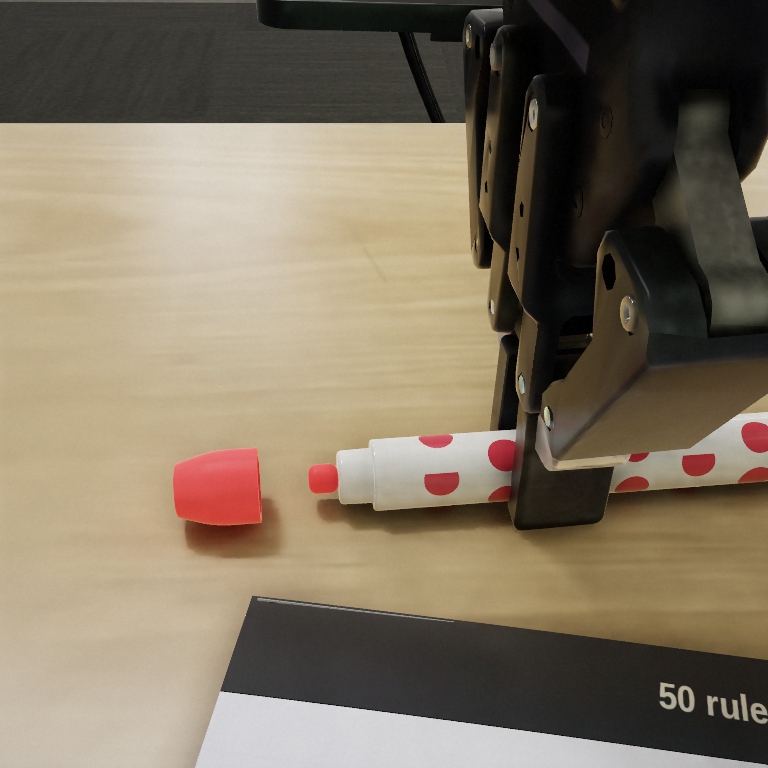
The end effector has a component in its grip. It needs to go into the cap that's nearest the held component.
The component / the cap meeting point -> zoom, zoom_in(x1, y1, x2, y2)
zoom_in(220, 350, 530, 660)
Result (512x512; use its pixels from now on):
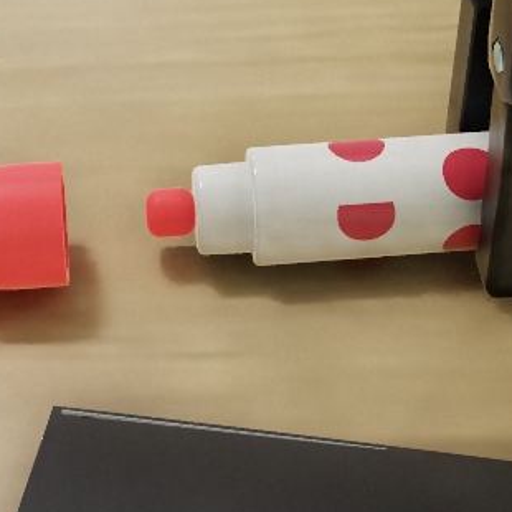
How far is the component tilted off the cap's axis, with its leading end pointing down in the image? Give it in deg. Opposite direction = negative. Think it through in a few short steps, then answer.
Leading end at (146, 214)
30 mm back along its center line: (353, 199)
If it were straight, that would be at (353, 199)
The difference has a component of 0.7 px up in the image
At about 6.95 px/mm, that's 0.7 / 6.95 = 0.1 mm
Its back end leans asin(0.1 / 30) = 0° that way
=> 0
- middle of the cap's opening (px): (64, 223)
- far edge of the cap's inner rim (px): (66, 222)
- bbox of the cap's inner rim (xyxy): [61, 174, 67, 270]
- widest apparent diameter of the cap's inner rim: 95 px
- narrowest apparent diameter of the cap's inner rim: 4 px
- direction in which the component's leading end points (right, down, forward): [-0.99, 0.06, -0.09]
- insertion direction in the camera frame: [-0.99, 0.06, -0.10]
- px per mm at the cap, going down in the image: 7.2
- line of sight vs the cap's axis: 88 deg
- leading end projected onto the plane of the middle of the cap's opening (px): (65, 220)
